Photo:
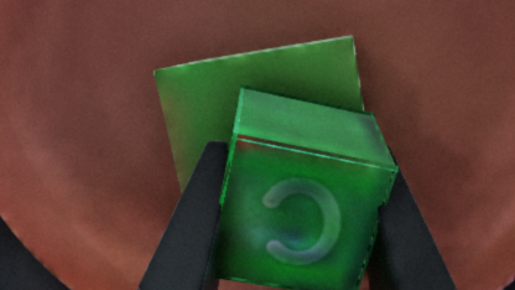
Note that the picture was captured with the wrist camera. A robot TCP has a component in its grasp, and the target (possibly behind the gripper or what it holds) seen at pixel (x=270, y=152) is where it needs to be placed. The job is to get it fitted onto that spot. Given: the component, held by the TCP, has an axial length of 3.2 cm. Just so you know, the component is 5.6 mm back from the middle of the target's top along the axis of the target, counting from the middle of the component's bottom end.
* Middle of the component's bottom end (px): [294, 158]
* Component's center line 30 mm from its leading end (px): [298, 219]
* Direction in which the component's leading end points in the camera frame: [-0.09, -0.42, 0.90]
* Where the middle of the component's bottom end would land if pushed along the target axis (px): [296, 153]
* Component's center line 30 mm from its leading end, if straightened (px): [281, 196]
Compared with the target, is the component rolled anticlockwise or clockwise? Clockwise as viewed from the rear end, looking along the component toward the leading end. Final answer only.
Clockwise
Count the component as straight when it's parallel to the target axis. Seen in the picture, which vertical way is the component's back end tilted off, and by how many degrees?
Down, 10°
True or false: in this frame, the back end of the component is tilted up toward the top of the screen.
False
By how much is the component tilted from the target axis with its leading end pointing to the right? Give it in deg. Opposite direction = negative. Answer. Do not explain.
-6
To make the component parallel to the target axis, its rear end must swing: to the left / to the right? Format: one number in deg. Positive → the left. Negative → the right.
6
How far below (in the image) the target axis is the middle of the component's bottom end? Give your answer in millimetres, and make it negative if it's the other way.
0.2
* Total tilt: 11°
